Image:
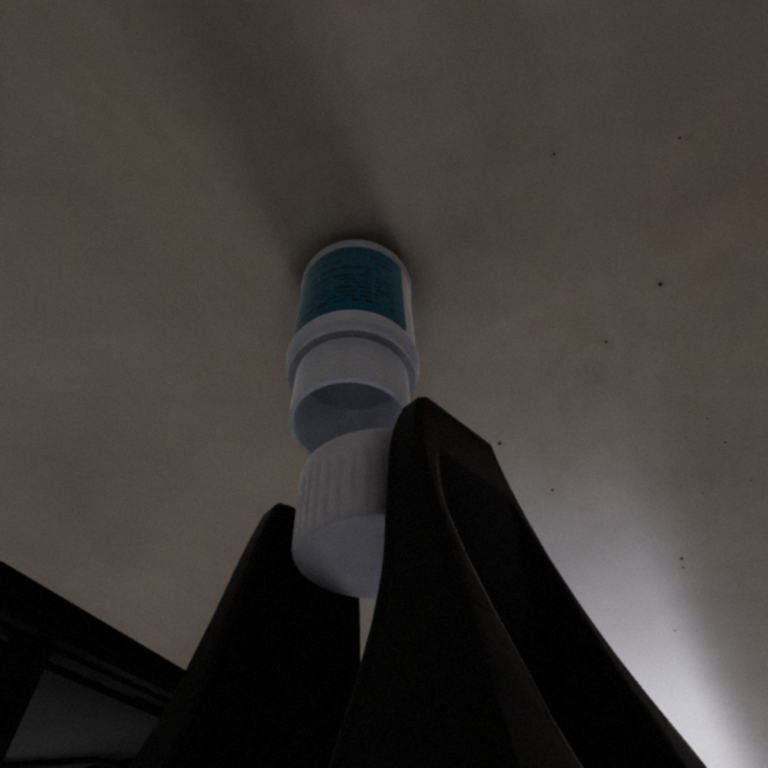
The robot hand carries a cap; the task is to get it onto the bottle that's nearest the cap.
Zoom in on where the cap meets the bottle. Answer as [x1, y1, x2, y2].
[200, 240, 560, 600]
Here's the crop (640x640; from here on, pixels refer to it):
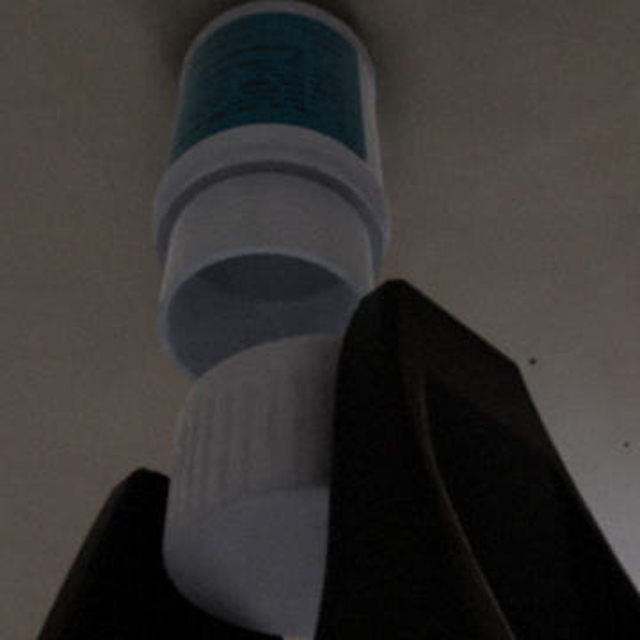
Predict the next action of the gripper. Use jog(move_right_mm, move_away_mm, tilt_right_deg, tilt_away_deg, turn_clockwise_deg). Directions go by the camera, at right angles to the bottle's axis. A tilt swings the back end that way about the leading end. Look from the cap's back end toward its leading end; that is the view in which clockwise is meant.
jog(-8.1, 4.4, 0, -4, 0)
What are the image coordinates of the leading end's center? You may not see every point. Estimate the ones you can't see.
(328, 430)
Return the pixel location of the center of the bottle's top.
(266, 330)
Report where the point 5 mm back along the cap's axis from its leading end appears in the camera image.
(328, 466)
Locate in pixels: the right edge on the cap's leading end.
(476, 431)
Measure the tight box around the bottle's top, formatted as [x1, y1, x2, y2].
[156, 246, 376, 403]
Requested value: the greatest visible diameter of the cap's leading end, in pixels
300 px
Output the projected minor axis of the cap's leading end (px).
176 px
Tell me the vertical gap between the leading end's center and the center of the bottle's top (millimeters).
21 mm
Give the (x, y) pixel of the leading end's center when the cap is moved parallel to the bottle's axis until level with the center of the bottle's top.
(325, 308)
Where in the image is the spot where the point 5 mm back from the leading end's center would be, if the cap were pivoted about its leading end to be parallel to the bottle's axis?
(328, 464)
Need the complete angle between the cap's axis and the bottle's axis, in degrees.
4°
